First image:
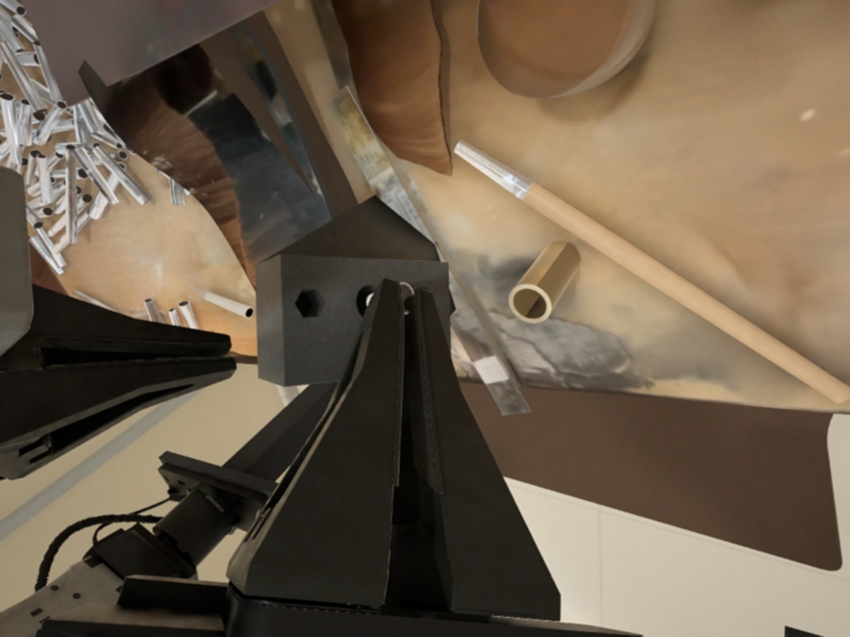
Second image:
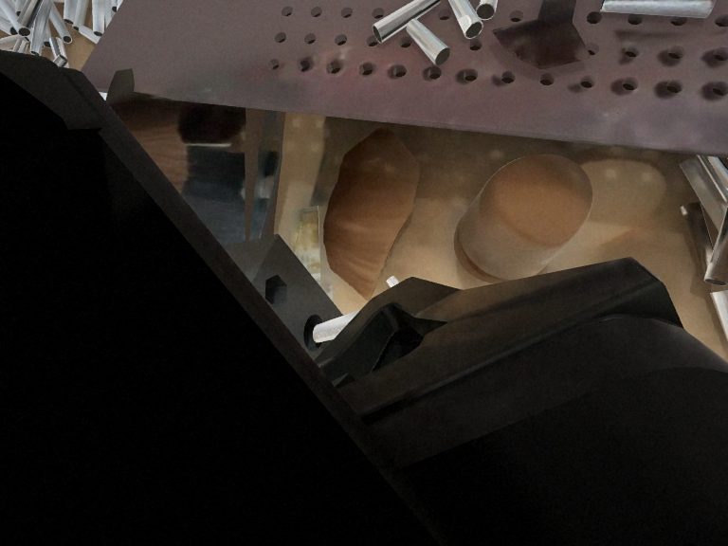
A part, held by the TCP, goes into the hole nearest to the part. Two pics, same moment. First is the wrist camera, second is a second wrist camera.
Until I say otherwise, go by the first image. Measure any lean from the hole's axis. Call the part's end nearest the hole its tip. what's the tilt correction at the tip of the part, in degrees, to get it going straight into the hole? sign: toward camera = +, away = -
+15°
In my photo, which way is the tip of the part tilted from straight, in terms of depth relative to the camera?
Away from the camera
